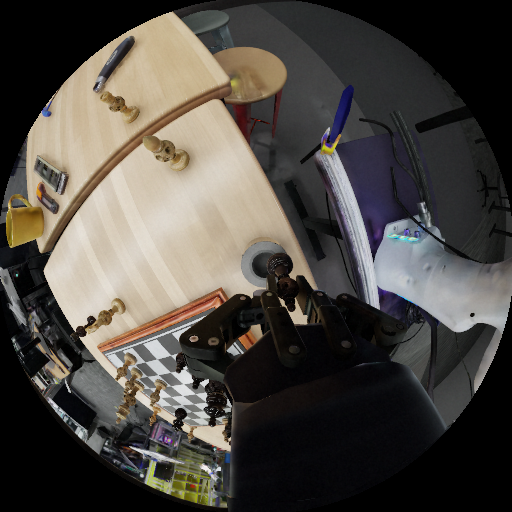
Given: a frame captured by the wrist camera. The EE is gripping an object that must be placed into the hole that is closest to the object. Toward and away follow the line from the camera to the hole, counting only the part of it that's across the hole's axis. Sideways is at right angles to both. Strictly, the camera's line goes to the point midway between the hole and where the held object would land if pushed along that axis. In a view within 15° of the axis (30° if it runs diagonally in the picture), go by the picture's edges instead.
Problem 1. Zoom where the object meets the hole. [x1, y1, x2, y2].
[230, 240, 330, 340]
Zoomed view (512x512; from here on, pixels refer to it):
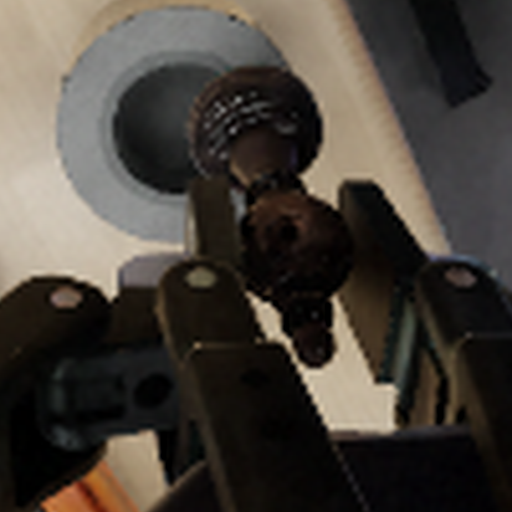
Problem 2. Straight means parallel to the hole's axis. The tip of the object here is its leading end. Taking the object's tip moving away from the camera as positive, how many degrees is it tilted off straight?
-16°
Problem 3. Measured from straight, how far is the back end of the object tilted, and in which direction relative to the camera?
16°, away from the camera
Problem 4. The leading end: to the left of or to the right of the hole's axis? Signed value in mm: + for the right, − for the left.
15
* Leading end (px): (252, 118)
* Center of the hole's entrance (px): (181, 130)
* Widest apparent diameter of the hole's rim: 138 px
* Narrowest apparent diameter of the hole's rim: 131 px
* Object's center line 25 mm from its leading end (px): (272, 189)
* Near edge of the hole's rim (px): (156, 67)
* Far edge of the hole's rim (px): (205, 190)
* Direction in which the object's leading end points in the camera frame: [-0.05, -0.51, 0.86]
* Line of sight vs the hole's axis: 18 degrees
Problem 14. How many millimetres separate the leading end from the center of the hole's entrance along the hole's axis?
Hard to tell at this size: roughly 0 to 18 mm. A closer look would settle it.
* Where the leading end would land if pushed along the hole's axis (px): (247, 110)
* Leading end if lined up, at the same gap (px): (183, 138)
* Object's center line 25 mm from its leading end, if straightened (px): (272, 156)
